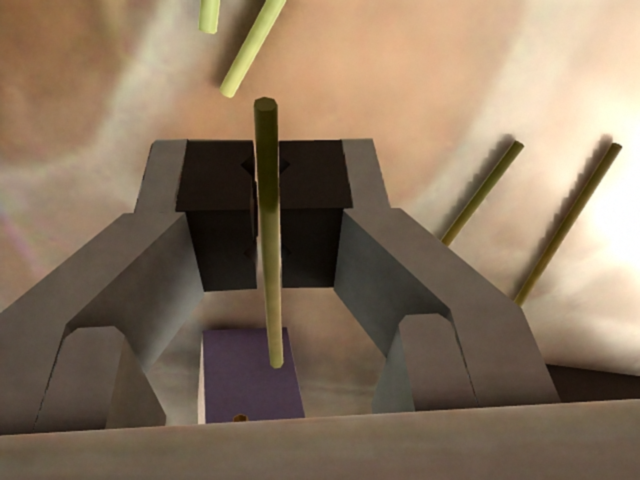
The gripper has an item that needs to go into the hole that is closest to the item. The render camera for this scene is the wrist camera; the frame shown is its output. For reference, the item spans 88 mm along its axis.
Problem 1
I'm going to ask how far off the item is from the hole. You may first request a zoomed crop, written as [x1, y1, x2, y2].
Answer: [170, 230, 370, 430]
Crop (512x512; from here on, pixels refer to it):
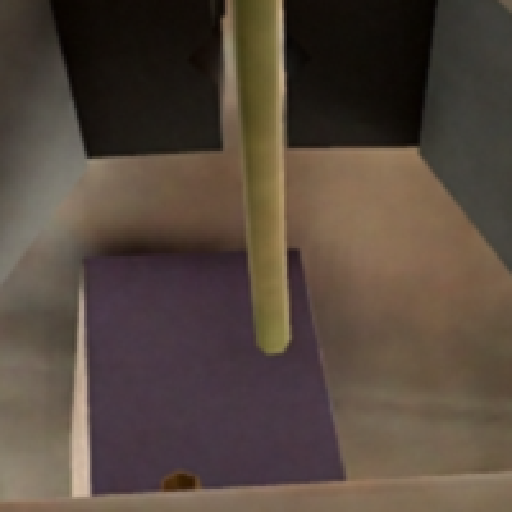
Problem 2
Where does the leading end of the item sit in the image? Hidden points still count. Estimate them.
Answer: [273, 339]
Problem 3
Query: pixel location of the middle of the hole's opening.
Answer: [181, 489]
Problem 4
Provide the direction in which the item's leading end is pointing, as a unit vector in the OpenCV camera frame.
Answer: [-0.05, 0.62, 0.78]
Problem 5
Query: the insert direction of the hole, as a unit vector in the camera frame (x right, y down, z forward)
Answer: [-0.20, 0.77, 0.61]
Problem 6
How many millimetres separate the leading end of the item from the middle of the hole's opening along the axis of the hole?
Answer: 32.5 mm
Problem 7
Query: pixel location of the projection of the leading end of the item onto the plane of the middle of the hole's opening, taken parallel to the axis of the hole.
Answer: [238, 490]
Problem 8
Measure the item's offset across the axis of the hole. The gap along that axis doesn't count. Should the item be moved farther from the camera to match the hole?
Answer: No
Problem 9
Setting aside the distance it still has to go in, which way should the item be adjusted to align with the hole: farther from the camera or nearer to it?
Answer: Nearer
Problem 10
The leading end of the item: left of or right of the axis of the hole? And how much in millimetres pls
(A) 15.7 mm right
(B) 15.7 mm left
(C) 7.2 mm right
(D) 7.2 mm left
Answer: C
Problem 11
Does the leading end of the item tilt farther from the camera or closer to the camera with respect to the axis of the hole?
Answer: Farther
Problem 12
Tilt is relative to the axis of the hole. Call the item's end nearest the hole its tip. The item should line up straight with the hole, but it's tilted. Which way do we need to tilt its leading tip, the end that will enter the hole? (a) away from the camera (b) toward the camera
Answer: b
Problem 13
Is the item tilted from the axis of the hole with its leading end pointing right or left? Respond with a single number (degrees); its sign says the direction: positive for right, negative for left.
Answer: 7
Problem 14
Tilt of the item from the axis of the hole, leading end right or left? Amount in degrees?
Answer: Right, 7°
